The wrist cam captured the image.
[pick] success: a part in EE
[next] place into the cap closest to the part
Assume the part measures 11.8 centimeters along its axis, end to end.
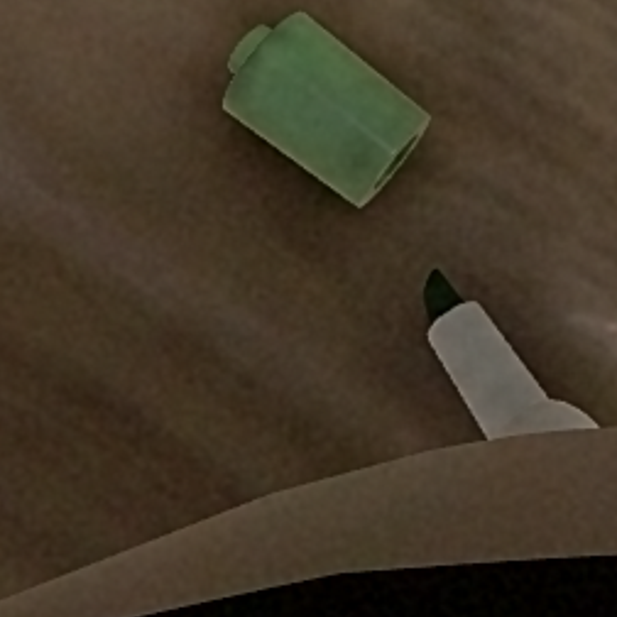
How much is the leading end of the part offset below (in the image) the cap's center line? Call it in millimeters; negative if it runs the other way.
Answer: 9.1
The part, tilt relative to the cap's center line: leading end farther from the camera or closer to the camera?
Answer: farther
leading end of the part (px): (429, 274)
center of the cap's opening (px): (395, 162)
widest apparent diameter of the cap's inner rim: 71 px
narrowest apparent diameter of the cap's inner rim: 7 px
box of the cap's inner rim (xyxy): [373, 134, 417, 190]
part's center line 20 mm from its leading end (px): (511, 397)
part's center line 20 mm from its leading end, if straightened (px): (546, 366)
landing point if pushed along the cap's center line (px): (353, 215)
